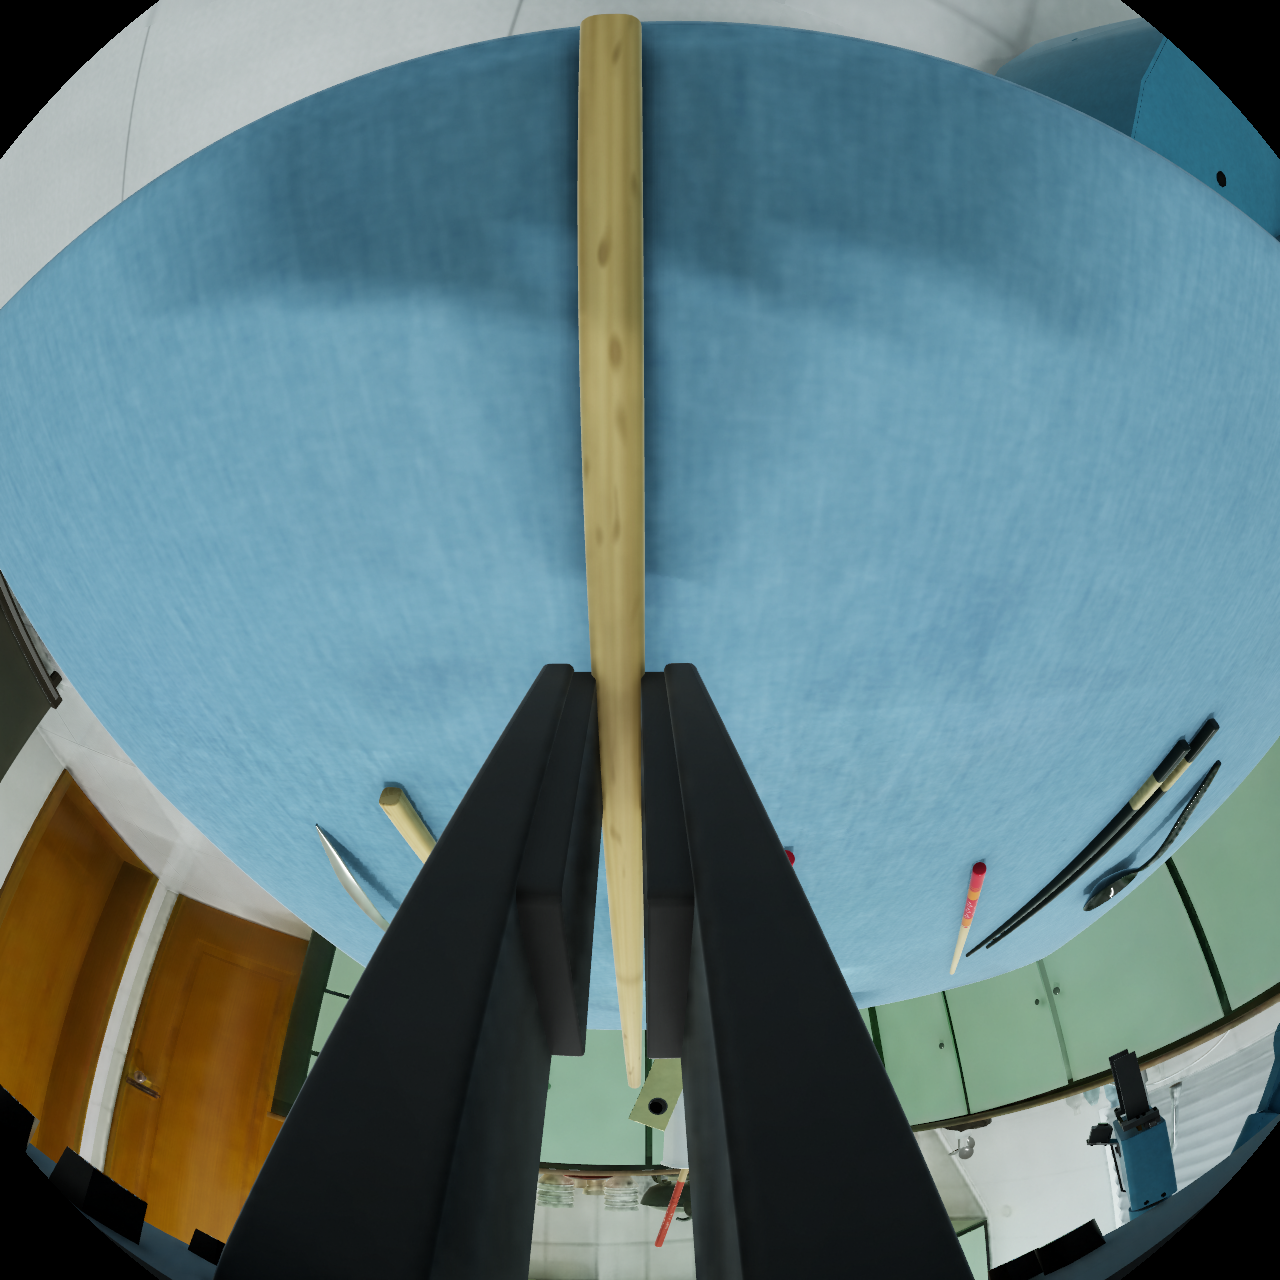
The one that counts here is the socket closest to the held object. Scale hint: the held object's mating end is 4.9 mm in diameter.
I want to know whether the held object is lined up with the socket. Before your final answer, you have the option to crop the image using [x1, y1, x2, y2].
[590, 1040, 690, 1140]
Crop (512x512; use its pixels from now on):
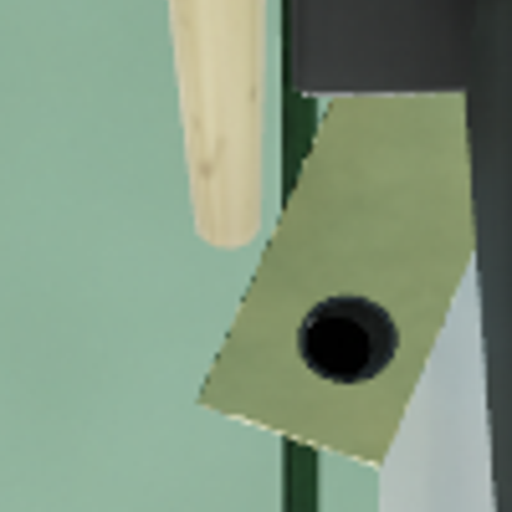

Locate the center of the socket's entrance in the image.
(347, 339)

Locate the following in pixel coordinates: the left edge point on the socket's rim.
(305, 339)

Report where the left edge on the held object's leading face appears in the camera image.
(194, 223)

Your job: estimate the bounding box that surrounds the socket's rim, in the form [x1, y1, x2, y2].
[305, 301, 389, 376]

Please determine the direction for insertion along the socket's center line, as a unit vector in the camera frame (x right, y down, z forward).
[0.00, 0.76, 0.65]

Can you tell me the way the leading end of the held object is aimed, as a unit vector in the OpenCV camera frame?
[0.01, 0.91, 0.42]

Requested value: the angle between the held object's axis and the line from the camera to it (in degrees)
19 deg

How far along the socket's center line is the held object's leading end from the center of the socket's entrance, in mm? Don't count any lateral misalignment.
Can't tell exactly from nearly end-on: roughly 28 to 52 mm. A side view would settle it.

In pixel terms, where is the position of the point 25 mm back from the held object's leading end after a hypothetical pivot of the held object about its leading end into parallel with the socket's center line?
(223, 195)

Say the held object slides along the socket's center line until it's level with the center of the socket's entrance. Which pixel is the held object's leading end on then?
(232, 250)

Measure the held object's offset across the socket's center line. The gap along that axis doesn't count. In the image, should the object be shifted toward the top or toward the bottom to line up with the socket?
Toward the bottom

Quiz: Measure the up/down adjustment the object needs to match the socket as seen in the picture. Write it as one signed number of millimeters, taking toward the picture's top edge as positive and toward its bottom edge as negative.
-7.1 mm

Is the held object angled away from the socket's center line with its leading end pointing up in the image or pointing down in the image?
Down

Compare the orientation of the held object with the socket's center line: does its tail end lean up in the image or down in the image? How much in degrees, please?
Up, 16 deg
